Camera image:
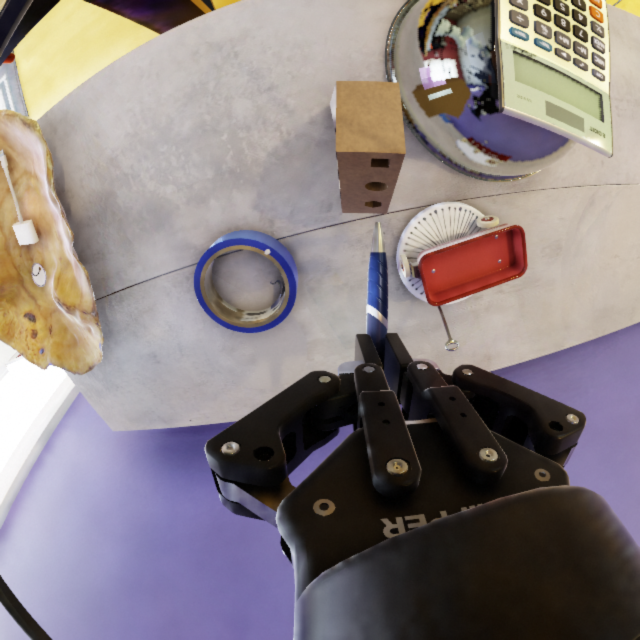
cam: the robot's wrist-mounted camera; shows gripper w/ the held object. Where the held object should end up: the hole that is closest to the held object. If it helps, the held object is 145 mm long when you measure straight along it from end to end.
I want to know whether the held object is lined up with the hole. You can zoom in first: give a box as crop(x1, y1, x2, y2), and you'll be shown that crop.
crop(290, 170, 470, 350)
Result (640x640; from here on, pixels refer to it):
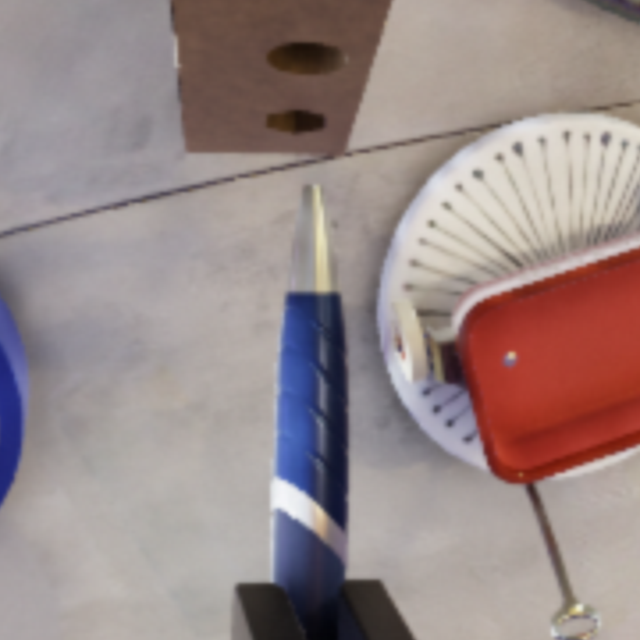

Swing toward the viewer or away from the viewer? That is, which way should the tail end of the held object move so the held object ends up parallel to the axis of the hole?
toward

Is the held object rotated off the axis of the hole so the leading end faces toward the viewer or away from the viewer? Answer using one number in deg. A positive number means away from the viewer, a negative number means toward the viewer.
-12

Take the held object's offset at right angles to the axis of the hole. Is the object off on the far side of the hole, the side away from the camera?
No

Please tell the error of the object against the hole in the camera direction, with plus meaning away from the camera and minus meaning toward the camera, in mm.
-5.3 mm

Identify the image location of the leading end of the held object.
(312, 185)

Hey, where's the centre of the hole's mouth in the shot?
(307, 59)

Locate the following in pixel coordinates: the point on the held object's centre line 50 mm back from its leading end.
(310, 527)

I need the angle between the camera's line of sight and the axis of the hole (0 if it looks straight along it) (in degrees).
66°

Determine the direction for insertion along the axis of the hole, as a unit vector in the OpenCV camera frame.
[0.03, -1.00, 0.00]

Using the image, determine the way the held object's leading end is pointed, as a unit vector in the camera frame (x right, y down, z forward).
[-0.01, -0.98, -0.20]

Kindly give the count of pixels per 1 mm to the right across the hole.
6.5

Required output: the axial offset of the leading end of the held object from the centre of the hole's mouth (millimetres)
22.6 mm

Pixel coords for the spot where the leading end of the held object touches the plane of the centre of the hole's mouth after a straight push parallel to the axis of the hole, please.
(310, 44)
